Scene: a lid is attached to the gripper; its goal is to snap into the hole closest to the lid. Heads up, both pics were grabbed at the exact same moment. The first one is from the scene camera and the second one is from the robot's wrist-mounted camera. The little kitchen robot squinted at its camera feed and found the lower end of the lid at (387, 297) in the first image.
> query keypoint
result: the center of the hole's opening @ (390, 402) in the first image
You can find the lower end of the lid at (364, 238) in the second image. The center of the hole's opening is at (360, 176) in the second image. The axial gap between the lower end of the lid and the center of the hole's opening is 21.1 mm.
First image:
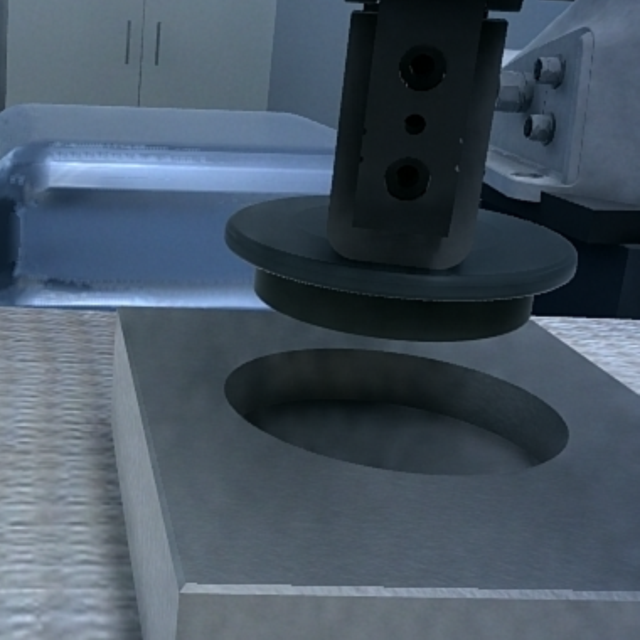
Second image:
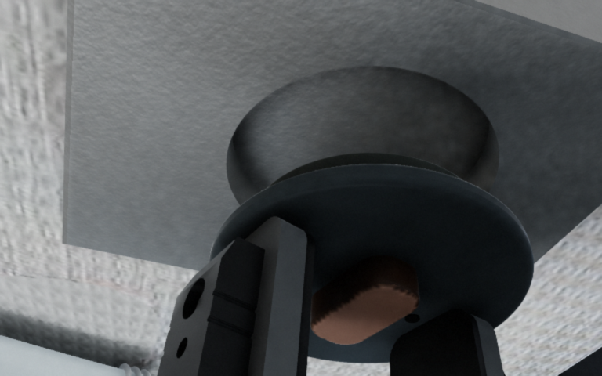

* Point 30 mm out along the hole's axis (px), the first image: (411, 249)
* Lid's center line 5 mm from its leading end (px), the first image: (390, 271)
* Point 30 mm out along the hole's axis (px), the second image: (366, 285)
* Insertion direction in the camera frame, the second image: [0.03, -0.74, 0.67]
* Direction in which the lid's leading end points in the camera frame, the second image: [0.04, -0.73, 0.69]
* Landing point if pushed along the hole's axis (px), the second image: (360, 164)
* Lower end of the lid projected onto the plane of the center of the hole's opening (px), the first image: (373, 404)

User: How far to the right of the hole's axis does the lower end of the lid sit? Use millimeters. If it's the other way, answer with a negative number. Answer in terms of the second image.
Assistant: 0.3

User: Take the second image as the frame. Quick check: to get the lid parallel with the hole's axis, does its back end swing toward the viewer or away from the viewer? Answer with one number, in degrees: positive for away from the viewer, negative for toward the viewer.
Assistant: 2

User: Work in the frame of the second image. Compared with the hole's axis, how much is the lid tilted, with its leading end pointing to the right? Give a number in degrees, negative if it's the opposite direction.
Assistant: 1

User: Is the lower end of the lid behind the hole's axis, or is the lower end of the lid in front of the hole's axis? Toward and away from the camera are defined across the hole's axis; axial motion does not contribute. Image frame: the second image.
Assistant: In front
